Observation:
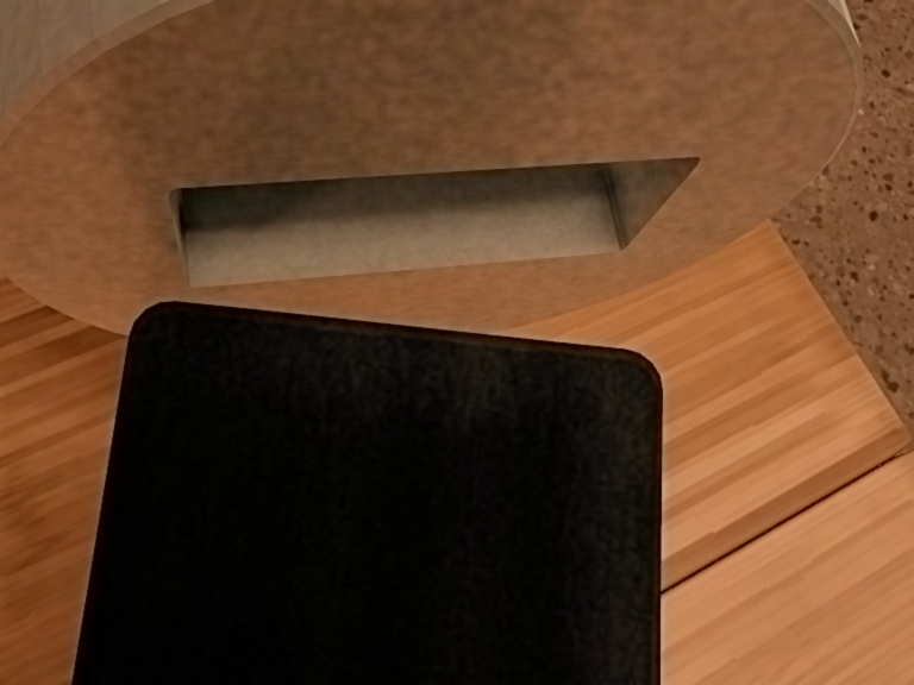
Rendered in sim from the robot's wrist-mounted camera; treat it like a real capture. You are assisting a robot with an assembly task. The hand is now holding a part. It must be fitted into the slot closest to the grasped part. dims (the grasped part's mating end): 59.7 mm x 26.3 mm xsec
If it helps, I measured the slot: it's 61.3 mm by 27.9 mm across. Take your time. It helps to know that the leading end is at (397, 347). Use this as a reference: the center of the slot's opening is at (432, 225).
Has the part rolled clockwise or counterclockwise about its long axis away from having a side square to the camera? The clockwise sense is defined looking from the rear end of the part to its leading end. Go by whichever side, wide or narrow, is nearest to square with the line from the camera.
clockwise
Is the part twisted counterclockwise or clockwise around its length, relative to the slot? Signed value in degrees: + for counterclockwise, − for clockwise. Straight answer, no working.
4.8
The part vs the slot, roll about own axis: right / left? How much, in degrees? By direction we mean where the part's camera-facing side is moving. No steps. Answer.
left, 4.8 degrees
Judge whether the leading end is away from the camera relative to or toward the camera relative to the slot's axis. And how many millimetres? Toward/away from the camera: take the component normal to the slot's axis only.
away, 4.3 mm
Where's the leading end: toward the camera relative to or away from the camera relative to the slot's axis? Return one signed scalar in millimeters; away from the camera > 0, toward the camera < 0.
4.3
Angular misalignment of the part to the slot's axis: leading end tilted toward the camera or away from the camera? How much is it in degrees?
toward, 0.9 degrees
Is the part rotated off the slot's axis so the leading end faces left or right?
right
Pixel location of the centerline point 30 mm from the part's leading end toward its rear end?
(375, 596)
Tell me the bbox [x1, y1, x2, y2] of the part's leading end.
[142, 292, 651, 390]
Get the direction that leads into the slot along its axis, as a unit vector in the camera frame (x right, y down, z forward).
[-0.17, -0.94, 0.29]
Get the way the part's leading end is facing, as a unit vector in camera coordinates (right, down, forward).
[0.07, -0.96, 0.27]
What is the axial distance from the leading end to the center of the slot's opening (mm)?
13.6 mm
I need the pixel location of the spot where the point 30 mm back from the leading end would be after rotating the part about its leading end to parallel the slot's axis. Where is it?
(435, 593)
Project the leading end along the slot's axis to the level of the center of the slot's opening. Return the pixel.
(381, 247)
